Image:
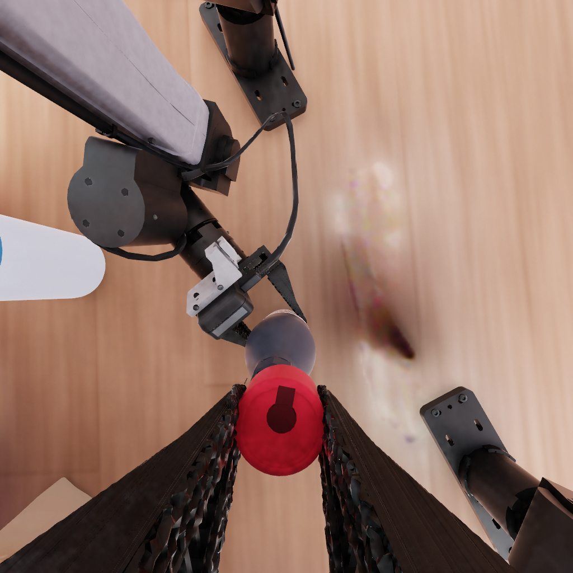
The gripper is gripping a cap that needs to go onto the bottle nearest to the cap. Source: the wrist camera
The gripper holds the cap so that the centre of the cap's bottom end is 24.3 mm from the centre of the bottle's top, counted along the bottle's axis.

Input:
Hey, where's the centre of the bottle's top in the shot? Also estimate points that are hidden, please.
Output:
[272, 388]

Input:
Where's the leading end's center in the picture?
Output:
[282, 403]

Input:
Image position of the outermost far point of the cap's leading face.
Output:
[275, 442]

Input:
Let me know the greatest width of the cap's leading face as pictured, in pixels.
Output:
79 px

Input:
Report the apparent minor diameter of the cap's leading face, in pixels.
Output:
76 px

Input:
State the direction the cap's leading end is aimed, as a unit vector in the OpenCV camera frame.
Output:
[0.02, 0.08, 1.00]

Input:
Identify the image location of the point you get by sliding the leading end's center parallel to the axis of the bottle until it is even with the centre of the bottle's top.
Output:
[284, 381]

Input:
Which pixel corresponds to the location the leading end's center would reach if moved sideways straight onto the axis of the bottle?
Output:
[267, 412]

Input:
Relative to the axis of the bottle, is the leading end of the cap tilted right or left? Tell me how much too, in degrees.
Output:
0 degrees

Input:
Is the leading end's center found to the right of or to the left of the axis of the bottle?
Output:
Right

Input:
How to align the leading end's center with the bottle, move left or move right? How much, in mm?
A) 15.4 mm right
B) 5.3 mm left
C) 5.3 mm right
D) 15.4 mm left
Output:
B

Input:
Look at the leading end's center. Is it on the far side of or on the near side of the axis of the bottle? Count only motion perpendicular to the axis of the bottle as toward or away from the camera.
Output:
Near side

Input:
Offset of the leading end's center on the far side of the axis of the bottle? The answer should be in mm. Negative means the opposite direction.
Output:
-4.8
